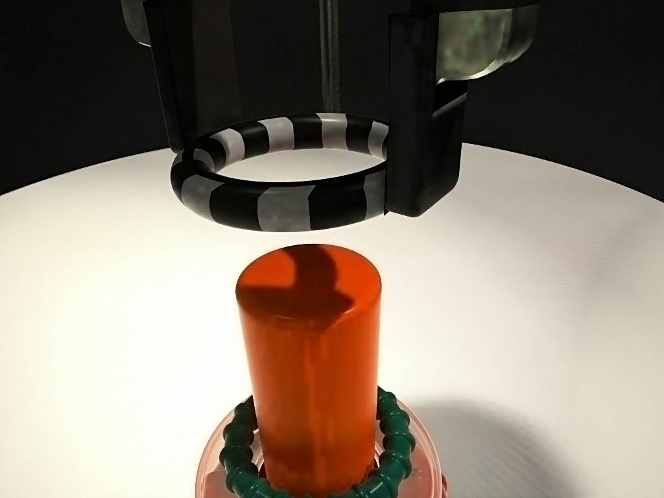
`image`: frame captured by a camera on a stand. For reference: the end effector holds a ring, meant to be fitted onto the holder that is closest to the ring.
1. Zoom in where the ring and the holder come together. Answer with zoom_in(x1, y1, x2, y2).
zoom_in(100, 30, 480, 410)
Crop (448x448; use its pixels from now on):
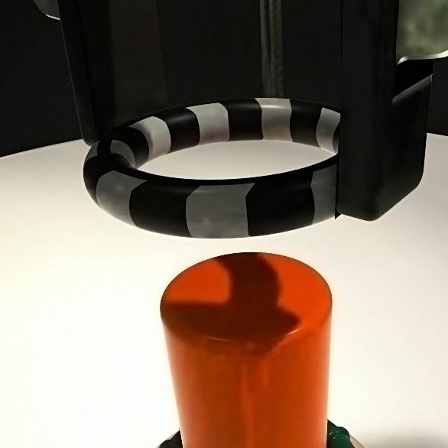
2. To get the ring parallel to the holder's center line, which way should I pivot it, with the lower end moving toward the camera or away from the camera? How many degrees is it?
0 degrees
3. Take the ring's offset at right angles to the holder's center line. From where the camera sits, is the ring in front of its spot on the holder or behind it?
in front
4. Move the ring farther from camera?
Yes
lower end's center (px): [237, 180]
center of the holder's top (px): [245, 288]
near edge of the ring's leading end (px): [241, 245]
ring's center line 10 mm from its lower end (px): [234, 133]
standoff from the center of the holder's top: 28.2 mm
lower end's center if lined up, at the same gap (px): [238, 175]
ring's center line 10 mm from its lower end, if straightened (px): [234, 133]
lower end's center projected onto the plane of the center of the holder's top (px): [245, 293]
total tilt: 1 degree
